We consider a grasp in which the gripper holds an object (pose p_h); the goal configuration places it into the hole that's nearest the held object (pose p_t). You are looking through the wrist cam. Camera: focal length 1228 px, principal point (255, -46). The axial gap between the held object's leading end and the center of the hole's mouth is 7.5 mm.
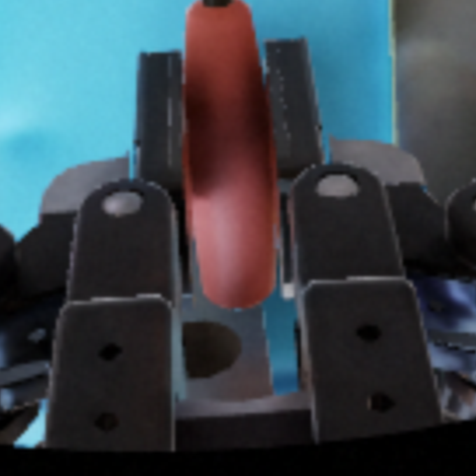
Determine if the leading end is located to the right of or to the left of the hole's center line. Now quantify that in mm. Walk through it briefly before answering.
Leading end at (239, 295), hole at (195, 349)
Gap along the axis ≈ 7.5 mm
Pushed straight in, it lands at (242, 333)
Its miss has a component of 47.7 px right
Scale that way ≈ 6.11 px/mm
Offset = 47.7 / 6.11 = 7.8 mm
=> 7.8 mm right
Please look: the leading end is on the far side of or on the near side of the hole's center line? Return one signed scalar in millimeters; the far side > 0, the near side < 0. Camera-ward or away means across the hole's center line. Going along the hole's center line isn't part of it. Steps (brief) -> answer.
Leading end at (239, 295), hole at (195, 349)
Gap along the axis ≈ 7.5 mm
Pushed straight in, it lands at (242, 333)
Its miss has a component of 10.7 px to the far side
Scale that way ≈ 3.78 px/mm
Offset = 10.7 / 3.78 = 2.8 mm
=> 2.8
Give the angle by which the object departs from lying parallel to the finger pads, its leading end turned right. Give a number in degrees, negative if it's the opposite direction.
1
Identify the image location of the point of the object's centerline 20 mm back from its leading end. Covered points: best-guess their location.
(231, 186)
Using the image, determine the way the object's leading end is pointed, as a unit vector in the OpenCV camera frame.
[0.06, 0.95, 0.31]
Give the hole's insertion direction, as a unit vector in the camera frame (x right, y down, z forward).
[0.06, 0.94, 0.32]
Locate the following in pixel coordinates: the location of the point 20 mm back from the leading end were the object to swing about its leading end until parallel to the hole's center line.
(231, 187)
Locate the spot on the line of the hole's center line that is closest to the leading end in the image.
(192, 310)
